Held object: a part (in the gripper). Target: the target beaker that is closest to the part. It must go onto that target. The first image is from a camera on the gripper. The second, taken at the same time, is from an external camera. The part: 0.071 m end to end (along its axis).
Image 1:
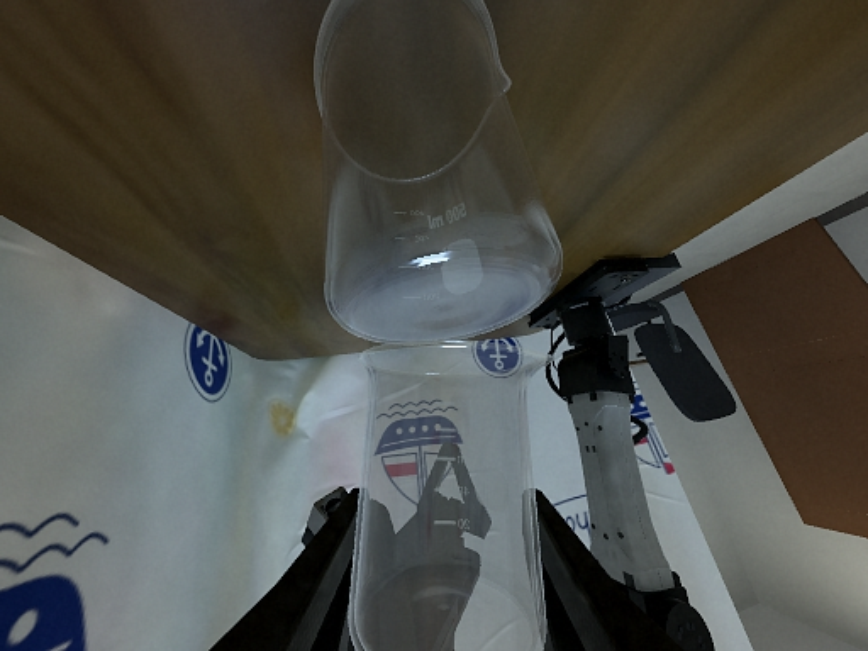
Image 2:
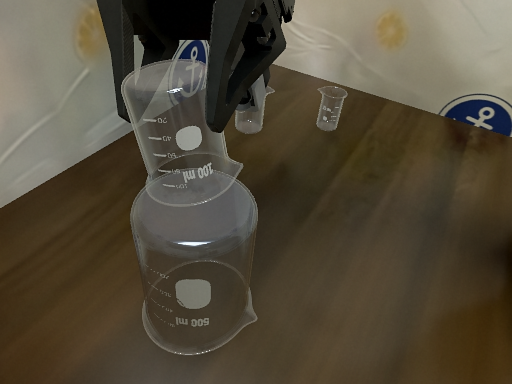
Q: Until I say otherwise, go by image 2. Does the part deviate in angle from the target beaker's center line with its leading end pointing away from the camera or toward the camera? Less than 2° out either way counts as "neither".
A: toward
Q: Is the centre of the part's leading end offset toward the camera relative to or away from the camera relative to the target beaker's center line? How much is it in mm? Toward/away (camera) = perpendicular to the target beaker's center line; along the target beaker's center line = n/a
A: away, 4.5 mm
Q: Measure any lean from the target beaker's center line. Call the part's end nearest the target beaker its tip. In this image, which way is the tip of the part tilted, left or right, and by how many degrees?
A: Right, 9 degrees
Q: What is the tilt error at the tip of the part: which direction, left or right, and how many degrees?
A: Right, 9°
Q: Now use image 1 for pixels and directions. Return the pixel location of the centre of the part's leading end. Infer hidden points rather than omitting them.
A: [452, 360]
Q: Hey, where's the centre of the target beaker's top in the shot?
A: [448, 316]
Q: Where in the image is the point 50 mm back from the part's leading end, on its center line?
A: [453, 533]
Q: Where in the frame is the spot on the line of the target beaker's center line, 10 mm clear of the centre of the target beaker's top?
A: [452, 341]
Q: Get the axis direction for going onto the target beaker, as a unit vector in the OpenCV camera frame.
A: [-0.15, -0.93, 0.33]
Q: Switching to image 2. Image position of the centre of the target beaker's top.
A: [195, 201]
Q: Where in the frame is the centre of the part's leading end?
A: [195, 177]
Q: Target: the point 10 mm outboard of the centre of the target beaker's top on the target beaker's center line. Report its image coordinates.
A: [195, 190]
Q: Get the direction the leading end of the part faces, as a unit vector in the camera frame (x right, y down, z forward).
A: [0.09, 0.78, 0.62]
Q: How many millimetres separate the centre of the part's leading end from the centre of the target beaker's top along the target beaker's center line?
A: 17.9 mm
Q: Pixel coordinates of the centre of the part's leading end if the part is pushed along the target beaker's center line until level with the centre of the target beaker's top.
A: [195, 197]
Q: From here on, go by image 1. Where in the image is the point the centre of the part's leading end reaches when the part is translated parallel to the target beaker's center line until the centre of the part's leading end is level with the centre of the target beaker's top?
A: [443, 313]
